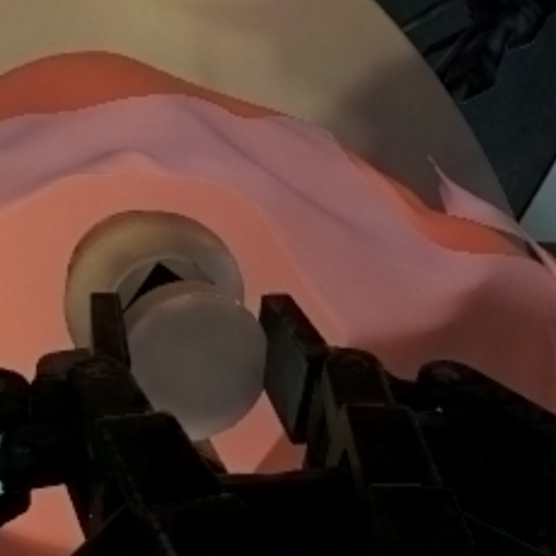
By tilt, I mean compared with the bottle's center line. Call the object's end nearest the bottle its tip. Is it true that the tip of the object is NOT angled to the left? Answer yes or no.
no
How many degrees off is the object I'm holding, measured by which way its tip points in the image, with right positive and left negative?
-5°
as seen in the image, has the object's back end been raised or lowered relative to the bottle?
it's been lowered.
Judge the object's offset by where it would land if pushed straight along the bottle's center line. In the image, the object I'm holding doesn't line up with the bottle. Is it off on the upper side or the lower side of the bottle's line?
lower
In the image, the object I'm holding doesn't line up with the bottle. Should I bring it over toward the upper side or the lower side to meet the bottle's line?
upper
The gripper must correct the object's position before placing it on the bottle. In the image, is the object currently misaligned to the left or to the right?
To the right
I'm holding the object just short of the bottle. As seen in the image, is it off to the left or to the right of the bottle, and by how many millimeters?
To the right, 3.6 mm
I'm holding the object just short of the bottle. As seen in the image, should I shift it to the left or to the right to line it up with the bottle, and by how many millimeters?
To the left, 3.6 mm
